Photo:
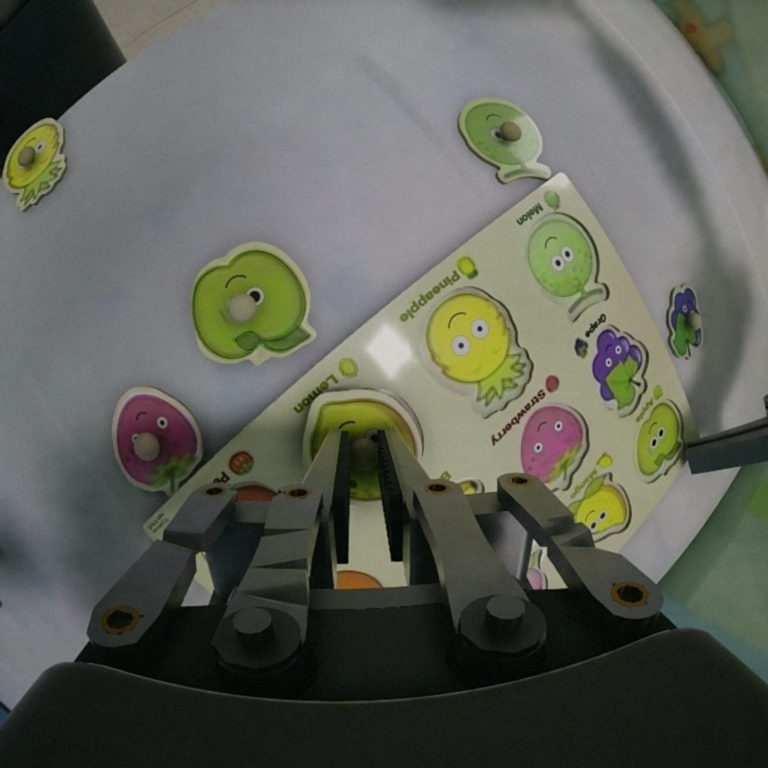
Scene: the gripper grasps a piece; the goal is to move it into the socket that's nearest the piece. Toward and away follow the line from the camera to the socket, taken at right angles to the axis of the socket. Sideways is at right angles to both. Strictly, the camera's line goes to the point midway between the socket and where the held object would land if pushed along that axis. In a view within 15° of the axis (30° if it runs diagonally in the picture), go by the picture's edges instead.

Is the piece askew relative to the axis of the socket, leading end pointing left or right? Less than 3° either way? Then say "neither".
right

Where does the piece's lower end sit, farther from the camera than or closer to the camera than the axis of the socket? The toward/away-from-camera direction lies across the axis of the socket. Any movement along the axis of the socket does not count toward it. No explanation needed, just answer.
closer

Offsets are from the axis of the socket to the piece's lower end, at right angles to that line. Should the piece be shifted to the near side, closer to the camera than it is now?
No

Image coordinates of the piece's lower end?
(362, 448)

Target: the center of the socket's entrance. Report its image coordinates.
(370, 445)

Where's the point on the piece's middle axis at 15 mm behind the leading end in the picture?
(363, 459)

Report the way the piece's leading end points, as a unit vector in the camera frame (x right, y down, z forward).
[-0.08, -0.11, 0.99]

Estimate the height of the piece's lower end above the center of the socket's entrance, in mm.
12 mm

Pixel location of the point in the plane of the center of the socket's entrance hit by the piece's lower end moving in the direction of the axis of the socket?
(359, 441)
